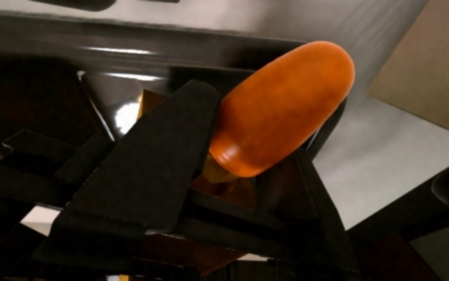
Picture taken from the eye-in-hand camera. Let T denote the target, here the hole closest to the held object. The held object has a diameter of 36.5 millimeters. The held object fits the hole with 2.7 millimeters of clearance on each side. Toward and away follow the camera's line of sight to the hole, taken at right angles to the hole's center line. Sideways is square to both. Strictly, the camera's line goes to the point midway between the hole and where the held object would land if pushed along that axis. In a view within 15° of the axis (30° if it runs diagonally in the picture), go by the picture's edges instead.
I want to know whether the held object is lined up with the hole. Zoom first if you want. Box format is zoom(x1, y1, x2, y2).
zoom(100, 0, 380, 280)
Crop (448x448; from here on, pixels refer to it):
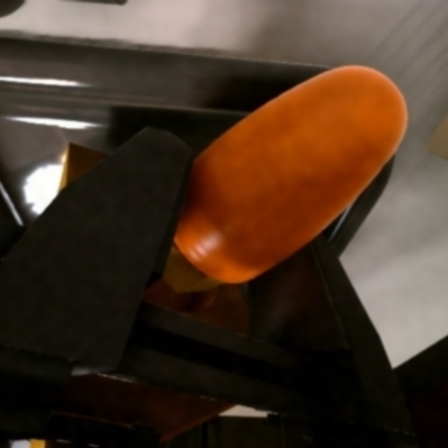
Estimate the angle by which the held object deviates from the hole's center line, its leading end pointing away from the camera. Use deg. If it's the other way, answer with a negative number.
13.5
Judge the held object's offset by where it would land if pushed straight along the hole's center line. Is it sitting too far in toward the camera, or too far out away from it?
Too far in toward the camera
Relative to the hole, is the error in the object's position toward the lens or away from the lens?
Toward the lens
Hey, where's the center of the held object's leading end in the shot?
(186, 251)
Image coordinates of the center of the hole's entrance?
(176, 262)
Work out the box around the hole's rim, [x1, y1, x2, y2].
[125, 224, 218, 312]
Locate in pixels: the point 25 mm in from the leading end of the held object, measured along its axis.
(228, 218)
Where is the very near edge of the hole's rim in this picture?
(147, 297)
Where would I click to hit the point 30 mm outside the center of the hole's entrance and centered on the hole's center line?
(217, 211)
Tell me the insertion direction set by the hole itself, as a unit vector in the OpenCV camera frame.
[-0.52, 0.67, 0.53]
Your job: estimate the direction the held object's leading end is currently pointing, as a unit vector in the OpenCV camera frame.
[-0.52, 0.47, 0.71]
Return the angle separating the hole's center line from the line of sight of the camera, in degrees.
46.6
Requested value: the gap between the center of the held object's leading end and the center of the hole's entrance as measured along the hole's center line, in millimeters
10.5
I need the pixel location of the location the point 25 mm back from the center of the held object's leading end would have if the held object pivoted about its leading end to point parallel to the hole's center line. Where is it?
(226, 202)
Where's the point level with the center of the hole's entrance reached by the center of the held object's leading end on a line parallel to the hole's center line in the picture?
(173, 267)
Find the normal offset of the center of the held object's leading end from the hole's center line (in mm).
3.1
